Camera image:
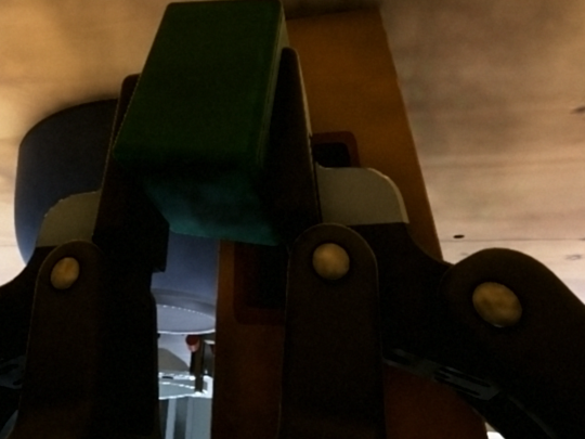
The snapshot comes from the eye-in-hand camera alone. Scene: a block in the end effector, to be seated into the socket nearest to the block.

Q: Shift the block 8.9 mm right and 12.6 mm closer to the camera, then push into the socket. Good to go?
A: No. Twist the block 9 degrees counterclockwise, as seen from its back end. Then make that move, and guide it straight in.
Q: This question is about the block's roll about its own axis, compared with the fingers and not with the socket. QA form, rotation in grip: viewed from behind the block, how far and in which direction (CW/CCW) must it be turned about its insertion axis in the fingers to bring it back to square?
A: 11° CCW
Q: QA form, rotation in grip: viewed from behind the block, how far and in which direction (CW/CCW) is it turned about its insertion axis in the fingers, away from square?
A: 11° CW
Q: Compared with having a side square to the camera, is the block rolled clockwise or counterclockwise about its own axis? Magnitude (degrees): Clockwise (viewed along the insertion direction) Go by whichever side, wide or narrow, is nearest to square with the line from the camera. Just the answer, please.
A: 29 degrees clockwise
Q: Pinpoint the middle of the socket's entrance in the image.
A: (299, 218)
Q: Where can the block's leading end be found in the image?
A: (239, 161)
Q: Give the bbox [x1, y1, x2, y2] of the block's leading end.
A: [170, 95, 299, 249]
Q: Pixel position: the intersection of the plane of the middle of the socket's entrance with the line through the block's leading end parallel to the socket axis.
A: (249, 185)
